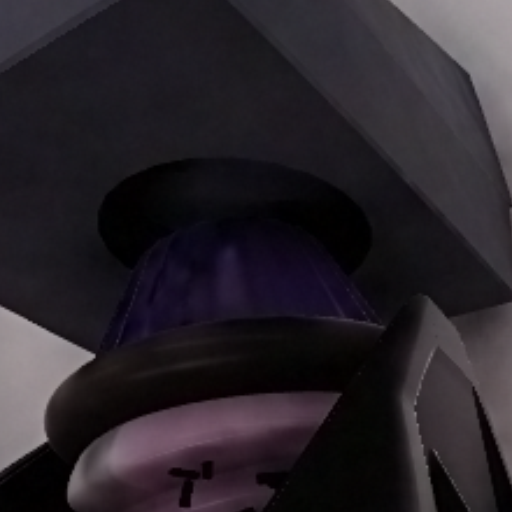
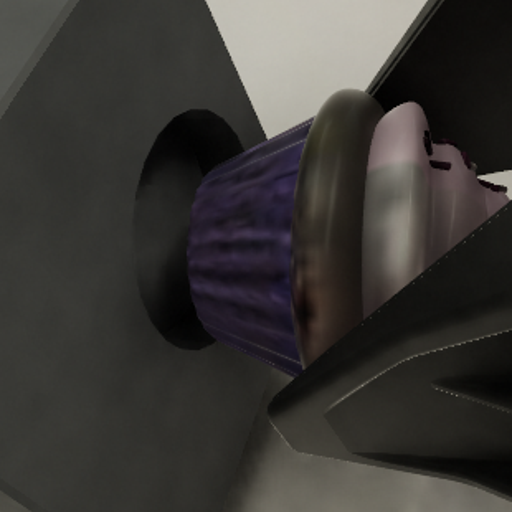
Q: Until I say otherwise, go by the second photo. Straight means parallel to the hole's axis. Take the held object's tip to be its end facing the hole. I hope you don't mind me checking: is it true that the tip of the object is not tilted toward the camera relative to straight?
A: No
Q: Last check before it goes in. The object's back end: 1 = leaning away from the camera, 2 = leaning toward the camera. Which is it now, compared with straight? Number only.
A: 1
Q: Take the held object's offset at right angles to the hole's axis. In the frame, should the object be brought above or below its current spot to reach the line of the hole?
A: Above
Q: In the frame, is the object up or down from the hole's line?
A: It's down from the line in the frame.
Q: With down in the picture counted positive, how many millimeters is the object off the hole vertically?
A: 4 mm
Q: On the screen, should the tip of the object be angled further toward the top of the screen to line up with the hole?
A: Yes
